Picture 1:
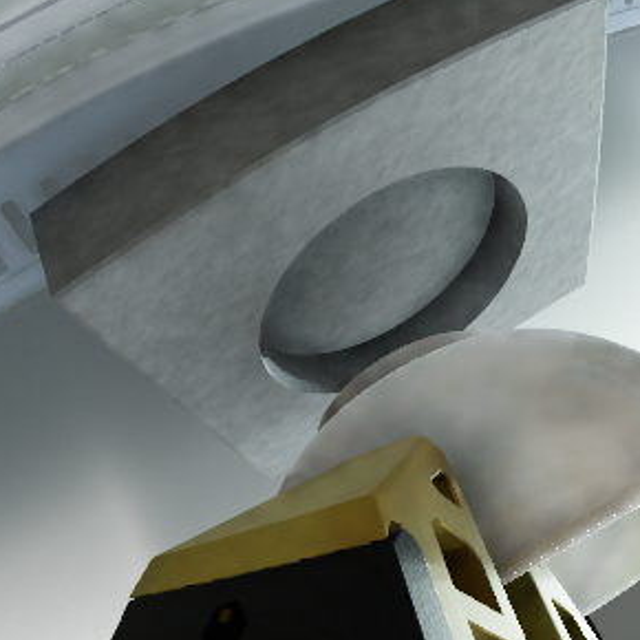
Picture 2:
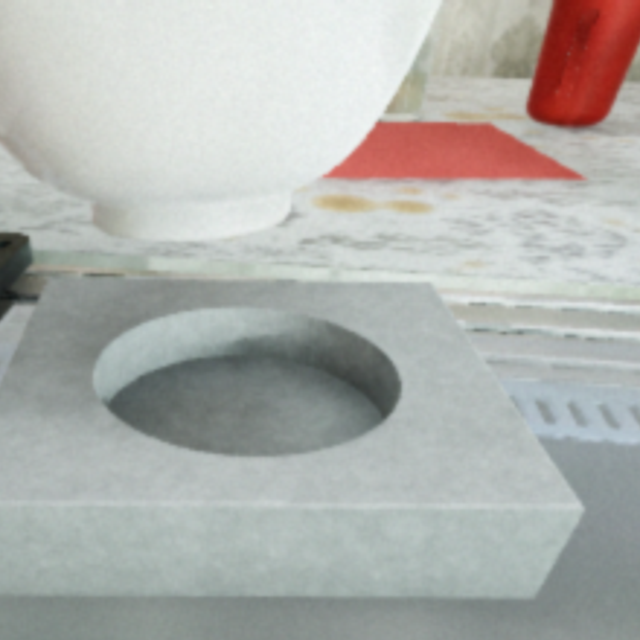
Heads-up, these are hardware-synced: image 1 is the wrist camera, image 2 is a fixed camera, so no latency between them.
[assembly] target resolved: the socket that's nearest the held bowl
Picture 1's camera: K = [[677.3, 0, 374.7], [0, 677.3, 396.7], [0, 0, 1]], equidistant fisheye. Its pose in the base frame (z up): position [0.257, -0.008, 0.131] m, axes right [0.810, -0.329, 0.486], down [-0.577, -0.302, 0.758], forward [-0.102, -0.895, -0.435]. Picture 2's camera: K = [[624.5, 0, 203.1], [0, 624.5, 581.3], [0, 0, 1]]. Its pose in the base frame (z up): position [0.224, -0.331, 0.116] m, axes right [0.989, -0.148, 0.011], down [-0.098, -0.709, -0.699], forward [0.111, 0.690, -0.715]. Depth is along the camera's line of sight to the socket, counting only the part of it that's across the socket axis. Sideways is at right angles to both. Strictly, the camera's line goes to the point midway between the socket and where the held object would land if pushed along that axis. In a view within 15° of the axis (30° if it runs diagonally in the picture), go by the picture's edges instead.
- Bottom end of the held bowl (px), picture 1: (412, 403)
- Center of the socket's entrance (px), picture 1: (402, 292)
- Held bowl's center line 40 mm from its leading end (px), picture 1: (496, 547)
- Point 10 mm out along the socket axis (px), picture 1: (420, 318)
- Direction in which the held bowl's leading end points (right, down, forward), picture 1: [-0.42, -0.76, 0.49]
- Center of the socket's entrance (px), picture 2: (246, 369)
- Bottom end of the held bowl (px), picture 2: (190, 215)
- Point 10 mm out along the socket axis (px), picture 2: (248, 334)
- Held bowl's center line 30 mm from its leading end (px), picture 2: (183, 63)
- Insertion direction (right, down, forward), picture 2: [-0.01, 0.70, 0.72]
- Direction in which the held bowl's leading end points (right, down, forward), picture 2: [0.04, 0.74, 0.67]
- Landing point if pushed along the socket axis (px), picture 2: (191, 349)
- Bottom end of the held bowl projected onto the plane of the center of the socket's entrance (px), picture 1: (343, 299)
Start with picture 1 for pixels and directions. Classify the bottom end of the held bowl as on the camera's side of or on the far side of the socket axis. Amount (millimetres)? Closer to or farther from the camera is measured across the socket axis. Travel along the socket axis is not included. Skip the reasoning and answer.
Camera's side, 14.0 mm
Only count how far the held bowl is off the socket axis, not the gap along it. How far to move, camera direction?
14.0 mm away from the camera.
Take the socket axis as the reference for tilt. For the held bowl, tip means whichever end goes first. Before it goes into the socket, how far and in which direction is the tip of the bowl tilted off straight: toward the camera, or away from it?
4° away from the camera
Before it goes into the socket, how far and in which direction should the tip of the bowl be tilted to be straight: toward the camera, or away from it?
4° toward the camera
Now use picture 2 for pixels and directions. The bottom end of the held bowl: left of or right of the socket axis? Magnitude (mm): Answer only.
Left, 16.1 mm
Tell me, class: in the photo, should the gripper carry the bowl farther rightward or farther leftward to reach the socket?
It should carry it farther rightward.
